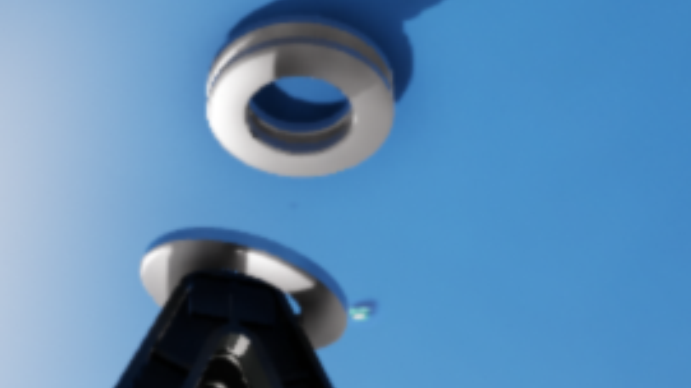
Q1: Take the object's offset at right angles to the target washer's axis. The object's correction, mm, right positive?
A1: 6.7 mm
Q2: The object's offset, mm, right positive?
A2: -6.7 mm
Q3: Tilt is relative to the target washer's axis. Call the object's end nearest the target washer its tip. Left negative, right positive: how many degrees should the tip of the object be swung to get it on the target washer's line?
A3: -11°
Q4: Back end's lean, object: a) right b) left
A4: b
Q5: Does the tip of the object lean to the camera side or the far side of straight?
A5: It leans to the camera side, by 7°.
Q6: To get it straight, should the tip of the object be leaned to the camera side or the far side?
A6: Lean it 7° to the far side.
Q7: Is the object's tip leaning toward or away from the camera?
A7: It's leaning toward the camera.
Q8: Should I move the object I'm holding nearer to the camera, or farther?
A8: I should move it nearer.
